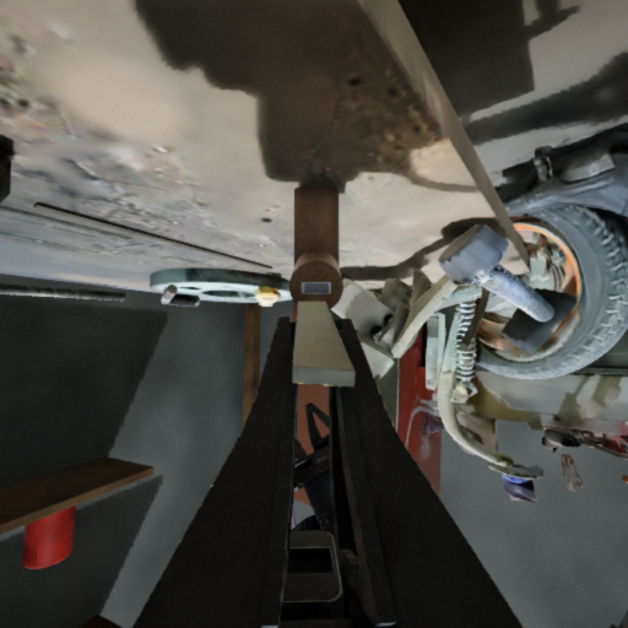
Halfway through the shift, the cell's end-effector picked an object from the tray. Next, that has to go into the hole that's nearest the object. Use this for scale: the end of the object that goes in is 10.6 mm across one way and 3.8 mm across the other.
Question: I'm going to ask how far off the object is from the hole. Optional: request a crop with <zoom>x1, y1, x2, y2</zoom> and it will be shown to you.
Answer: <zoom>250, 240, 380, 370</zoom>
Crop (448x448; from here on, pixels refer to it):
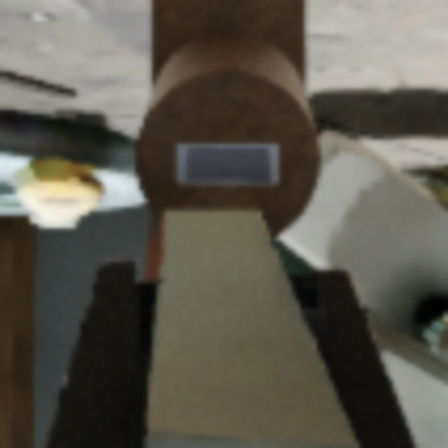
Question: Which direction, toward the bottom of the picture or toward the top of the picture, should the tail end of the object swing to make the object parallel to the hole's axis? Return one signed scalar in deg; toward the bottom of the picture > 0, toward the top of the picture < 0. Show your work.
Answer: Leading end at (211, 228)
30 mm back along its center line: (228, 336)
If it were straight, that would be at (204, 351)
The difference has a component of 15.4 px toward the top of the picture
At about 12.46 px/mm, that's 15.4 / 12.46 = 1.2 mm
Its tail end leans asin(1.2 / 30) = 2° that way, so its leading end points toward the bottom of the picture
=> 2
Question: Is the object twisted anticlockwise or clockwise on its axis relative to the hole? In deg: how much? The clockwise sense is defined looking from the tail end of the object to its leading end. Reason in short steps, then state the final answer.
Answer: Across its leading end, its midline runs from (162, 228) to (259, 228)
Matched to the hole, that would run from (162, 228) to (259, 227)
So it's rolled about 1° clockwise
=> 1 degree clockwise
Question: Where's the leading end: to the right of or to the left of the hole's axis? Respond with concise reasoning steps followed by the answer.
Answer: Leading end at (211, 228), hole at (227, 163)
Gap along the axis ≈ 36.9 mm
Pushed straight in, it lands at (216, 139)
Its miss has a component of 11.5 px to the left
Scale that way ≈ 7.87 px/mm
Offset = 11.5 / 7.87 = 1.5 mm
=> Left
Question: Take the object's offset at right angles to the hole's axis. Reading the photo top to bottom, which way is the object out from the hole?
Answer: Toward the top
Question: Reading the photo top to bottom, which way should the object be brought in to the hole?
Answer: Toward the bottom
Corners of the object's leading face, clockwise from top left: (162, 209), (260, 209), (259, 246), (162, 246)
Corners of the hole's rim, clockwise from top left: (183, 146), (272, 146), (272, 181), (183, 180)
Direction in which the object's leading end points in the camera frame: [-0.05, -0.29, 0.96]
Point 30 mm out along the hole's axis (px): (226, 237)
